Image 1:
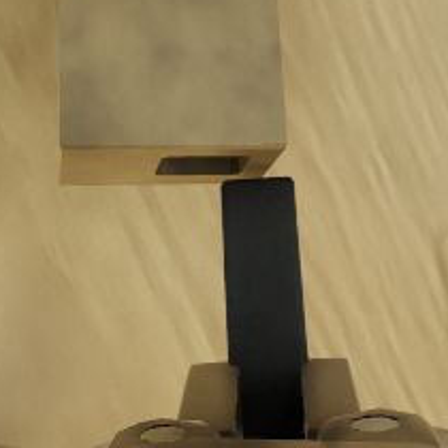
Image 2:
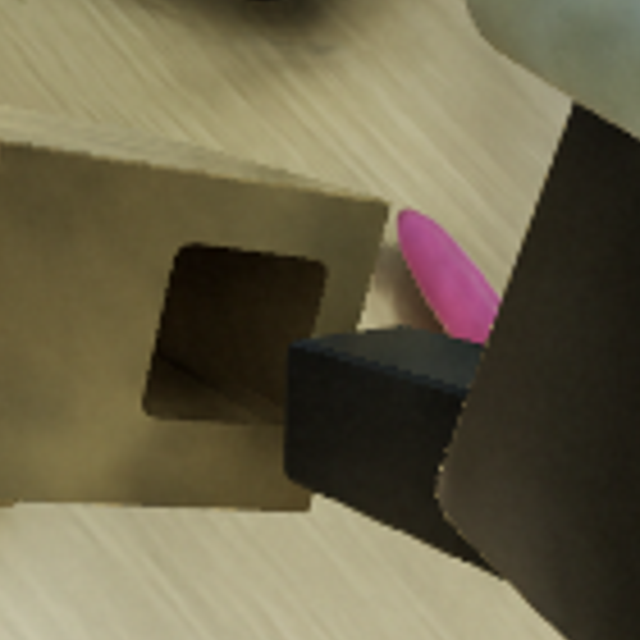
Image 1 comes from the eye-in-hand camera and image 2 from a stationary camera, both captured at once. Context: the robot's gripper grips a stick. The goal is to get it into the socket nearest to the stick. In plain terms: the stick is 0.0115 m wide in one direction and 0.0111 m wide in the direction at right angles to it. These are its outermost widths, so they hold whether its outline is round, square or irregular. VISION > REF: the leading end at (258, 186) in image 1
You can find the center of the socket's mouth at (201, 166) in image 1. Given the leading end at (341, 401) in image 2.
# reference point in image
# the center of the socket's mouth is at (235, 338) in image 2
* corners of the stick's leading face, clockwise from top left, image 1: (219, 178), (294, 173), (295, 194), (224, 198)
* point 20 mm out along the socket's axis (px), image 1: (207, 303)
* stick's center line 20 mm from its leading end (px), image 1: (266, 320)
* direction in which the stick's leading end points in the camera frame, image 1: [-0.03, -0.87, 0.49]
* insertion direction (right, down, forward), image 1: [-0.04, -0.92, 0.40]
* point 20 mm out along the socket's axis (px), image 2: (392, 419)
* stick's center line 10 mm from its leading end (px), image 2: (422, 428)
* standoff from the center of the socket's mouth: 3 mm
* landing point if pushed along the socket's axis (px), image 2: (323, 391)
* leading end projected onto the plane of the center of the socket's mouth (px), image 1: (257, 170)

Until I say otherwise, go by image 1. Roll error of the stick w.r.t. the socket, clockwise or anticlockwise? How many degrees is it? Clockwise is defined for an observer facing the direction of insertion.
12° anticlockwise

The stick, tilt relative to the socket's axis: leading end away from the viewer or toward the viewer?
away

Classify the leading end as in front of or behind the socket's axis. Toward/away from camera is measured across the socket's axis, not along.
behind

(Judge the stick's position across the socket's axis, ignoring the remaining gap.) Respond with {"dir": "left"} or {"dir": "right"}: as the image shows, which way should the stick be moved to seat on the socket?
{"dir": "left"}
